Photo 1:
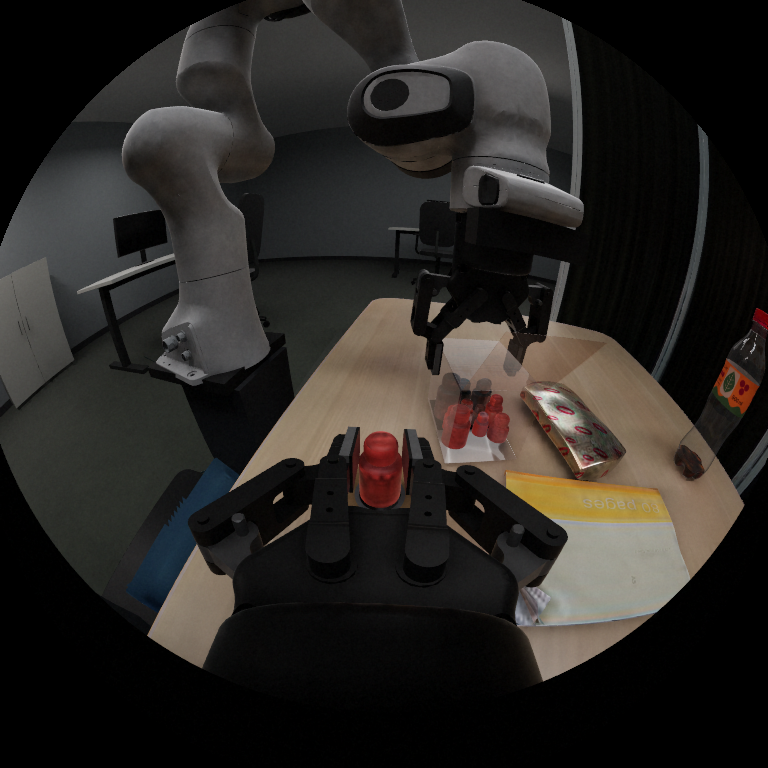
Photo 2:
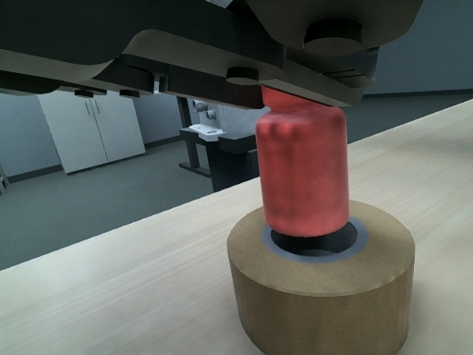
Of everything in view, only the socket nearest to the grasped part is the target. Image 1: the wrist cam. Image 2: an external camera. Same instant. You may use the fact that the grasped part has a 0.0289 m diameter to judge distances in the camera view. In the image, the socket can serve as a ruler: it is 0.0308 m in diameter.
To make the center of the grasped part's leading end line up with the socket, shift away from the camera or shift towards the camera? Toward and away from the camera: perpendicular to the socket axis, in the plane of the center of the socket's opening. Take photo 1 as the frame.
Away
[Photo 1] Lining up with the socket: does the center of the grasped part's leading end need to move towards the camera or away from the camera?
Away
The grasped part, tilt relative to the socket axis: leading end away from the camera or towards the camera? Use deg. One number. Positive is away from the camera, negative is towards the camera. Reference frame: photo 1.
-0.2
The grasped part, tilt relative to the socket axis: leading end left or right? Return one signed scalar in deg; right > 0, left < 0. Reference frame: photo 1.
+0.5
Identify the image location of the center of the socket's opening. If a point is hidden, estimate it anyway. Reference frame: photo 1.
(379, 493)
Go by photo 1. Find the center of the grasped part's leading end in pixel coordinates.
(380, 491)
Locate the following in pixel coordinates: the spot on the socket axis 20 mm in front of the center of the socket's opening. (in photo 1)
(380, 477)
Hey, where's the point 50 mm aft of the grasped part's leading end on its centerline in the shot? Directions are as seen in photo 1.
(381, 443)
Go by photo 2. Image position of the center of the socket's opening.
(312, 231)
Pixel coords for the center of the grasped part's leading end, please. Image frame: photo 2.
(305, 216)
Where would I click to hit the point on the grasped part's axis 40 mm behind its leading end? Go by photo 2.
(297, 99)
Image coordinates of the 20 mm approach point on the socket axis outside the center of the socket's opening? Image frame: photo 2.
(309, 180)
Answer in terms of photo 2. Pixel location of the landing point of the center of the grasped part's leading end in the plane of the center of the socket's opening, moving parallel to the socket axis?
(307, 235)
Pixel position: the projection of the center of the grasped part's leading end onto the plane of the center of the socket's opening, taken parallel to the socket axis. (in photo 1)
(379, 497)
